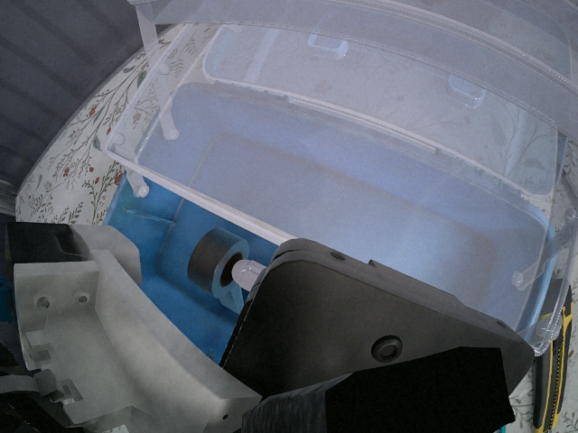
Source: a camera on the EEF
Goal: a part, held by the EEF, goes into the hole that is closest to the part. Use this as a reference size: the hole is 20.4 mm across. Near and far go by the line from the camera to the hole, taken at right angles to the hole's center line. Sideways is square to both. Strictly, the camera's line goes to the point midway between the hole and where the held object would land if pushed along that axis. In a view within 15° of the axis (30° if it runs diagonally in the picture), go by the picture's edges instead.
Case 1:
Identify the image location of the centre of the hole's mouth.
[231, 269]
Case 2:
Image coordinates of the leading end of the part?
[233, 266]
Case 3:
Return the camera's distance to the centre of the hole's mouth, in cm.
15.9 cm
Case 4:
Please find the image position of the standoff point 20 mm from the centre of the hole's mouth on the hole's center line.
[261, 285]
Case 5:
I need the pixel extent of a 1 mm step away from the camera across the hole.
0.7
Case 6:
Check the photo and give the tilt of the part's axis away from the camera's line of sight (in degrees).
78°
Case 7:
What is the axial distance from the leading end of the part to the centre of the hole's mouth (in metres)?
0.0017 m
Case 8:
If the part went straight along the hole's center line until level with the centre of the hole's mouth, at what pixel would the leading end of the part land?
[231, 265]
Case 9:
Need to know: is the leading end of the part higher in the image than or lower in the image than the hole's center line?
higher
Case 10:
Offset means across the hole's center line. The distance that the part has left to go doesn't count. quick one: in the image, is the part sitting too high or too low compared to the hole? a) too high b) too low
a
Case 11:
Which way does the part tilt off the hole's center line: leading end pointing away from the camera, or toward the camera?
toward
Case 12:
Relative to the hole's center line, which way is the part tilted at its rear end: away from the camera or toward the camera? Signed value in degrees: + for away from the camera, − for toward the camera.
10
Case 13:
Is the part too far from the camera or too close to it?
Too close to the camera, by 3.5 mm.
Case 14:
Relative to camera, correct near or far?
Far
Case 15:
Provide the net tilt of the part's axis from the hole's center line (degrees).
10°
